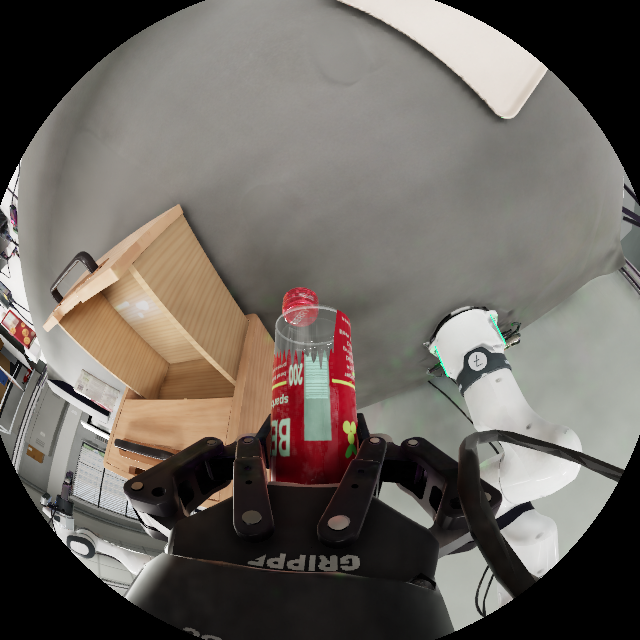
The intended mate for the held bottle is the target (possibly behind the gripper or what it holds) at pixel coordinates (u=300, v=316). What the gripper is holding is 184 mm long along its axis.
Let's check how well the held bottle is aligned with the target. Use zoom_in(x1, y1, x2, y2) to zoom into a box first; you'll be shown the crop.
zoom_in(210, 280, 400, 470)
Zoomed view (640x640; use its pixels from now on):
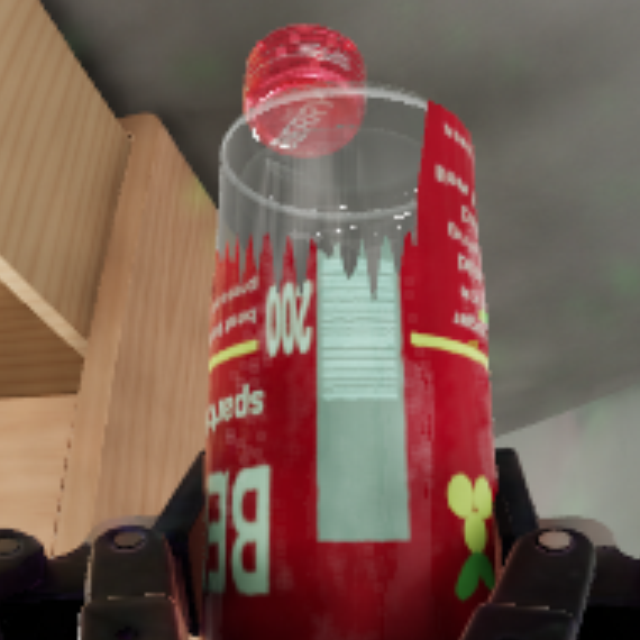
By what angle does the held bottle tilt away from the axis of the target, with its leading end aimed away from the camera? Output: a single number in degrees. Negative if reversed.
-11
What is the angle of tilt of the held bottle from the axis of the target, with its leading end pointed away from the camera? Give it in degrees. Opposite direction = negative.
-11
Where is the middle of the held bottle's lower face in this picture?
(346, 144)
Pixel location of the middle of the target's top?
(303, 122)
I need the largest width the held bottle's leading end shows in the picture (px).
230 px
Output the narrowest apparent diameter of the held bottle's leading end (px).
123 px
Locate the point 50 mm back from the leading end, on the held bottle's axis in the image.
(347, 369)
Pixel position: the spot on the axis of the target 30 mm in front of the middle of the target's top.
(299, 230)
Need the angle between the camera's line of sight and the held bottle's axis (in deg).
58 degrees
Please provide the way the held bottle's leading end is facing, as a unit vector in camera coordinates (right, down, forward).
[-0.02, -0.84, 0.54]
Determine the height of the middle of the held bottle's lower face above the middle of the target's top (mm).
7 mm
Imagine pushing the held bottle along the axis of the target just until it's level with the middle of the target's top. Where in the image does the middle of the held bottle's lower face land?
(345, 123)
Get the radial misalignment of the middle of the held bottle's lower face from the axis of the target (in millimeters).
9 mm
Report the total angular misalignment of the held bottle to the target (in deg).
11 degrees
